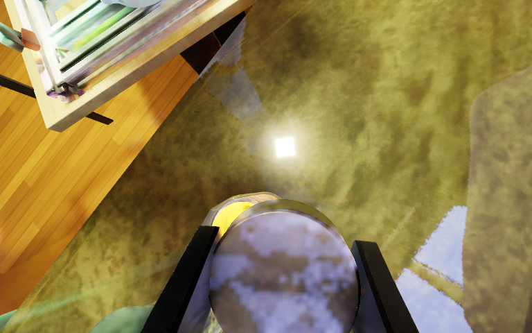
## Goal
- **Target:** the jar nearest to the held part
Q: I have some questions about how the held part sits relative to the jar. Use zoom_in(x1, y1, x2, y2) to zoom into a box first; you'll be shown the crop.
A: zoom_in(140, 23, 450, 333)
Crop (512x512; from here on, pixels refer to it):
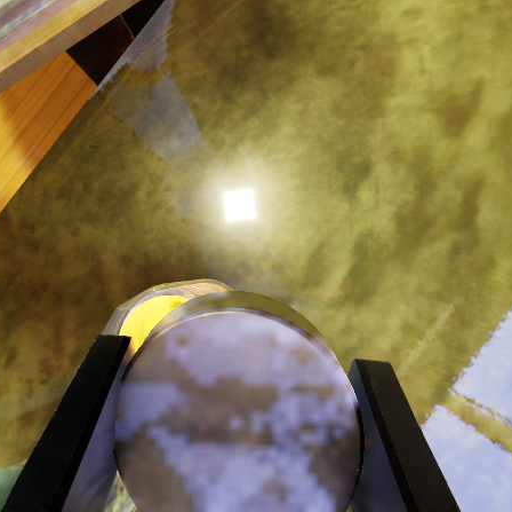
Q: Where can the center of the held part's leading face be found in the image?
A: (234, 401)
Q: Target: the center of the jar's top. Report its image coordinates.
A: (159, 358)
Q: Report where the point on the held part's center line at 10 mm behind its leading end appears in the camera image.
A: (231, 426)
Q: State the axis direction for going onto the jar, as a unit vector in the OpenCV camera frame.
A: [0.19, 0.15, 0.97]
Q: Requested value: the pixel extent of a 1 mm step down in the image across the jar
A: 3.6
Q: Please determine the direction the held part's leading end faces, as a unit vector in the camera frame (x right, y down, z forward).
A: [0.13, 0.00, 0.99]
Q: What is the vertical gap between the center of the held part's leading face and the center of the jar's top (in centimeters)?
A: 2.7 cm
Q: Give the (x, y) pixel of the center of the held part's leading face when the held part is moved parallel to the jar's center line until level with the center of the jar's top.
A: (246, 374)
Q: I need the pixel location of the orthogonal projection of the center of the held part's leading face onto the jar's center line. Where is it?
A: (121, 378)
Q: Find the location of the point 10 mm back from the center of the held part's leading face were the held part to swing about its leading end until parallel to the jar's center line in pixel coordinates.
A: (227, 417)
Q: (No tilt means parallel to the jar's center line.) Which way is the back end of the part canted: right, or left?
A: It's canted right.
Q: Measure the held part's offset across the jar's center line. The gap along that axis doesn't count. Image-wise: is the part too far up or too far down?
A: Too far down
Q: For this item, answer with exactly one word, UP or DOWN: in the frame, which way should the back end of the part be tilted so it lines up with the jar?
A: UP
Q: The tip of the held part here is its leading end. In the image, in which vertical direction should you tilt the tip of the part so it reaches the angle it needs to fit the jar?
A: Down
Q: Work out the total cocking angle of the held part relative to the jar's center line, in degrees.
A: 9°
